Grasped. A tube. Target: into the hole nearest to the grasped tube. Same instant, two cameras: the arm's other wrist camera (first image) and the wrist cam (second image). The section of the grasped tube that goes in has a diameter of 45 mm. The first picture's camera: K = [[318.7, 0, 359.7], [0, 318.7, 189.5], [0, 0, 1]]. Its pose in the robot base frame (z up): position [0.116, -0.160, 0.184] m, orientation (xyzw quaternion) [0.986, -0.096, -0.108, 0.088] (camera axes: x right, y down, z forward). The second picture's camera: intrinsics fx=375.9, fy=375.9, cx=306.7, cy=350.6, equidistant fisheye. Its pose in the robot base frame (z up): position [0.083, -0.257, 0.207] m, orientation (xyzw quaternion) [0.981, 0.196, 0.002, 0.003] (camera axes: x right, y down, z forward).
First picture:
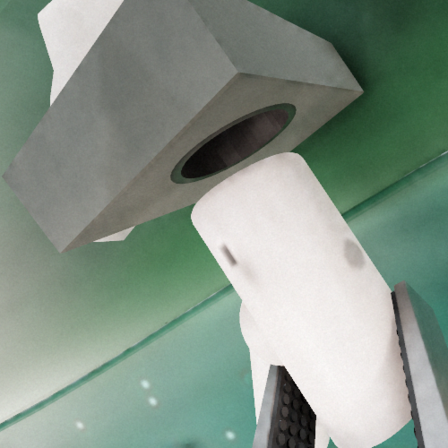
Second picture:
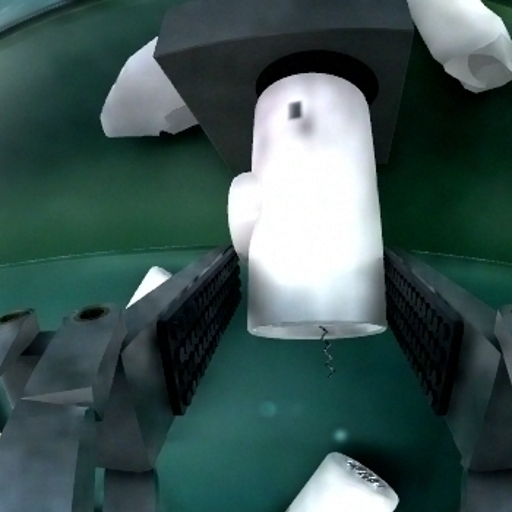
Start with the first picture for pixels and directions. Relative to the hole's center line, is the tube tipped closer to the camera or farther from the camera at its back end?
Closer
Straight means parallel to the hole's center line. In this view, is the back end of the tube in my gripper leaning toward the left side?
Yes
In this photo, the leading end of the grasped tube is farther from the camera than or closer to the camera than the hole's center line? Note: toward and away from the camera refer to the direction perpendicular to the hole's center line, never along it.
Closer
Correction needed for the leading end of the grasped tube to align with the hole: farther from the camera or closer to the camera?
Farther
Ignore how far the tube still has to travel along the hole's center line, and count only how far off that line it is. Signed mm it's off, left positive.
5.6 mm
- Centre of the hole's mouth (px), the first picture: (238, 145)
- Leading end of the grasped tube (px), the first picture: (247, 183)
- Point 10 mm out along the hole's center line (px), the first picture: (253, 166)
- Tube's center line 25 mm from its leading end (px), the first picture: (283, 239)
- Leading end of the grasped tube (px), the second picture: (311, 107)
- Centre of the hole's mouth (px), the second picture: (317, 90)
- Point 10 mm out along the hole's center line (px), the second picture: (317, 107)
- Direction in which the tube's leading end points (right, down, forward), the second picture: [-0.02, -1.00, 0.08]
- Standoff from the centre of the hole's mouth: 14.8 mm
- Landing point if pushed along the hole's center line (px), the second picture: (311, 81)
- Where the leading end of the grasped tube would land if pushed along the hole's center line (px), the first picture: (223, 150)
